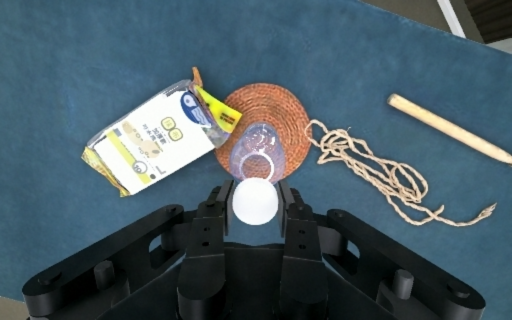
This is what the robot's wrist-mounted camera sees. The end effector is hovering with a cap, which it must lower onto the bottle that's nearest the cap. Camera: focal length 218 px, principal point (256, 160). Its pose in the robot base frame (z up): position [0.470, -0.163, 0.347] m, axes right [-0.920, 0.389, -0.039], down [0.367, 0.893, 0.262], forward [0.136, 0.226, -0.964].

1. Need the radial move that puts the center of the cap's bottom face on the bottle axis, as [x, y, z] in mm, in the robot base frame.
[-3.2, -9.4, 0.0]
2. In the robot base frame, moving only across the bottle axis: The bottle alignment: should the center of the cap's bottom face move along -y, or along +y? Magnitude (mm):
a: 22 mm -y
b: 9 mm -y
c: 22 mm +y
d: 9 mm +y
b
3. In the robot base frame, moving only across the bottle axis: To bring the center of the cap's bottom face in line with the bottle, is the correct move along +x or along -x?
-x
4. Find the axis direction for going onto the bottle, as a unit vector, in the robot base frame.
[0.00, 0.00, -1.00]
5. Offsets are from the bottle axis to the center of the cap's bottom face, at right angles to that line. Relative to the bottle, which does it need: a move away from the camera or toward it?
toward
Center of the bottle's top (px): (256, 168)
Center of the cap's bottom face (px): (255, 198)
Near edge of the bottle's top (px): (258, 151)
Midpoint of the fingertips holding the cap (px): (255, 196)
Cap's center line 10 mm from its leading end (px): (255, 204)
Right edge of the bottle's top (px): (274, 170)
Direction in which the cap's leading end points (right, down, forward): [0.01, -0.26, 0.97]
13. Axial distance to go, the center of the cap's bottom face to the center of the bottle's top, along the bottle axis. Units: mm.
Unclear from this far: about 24 to 44 mm. A closer look would help.
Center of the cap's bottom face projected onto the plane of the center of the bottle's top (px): (257, 179)
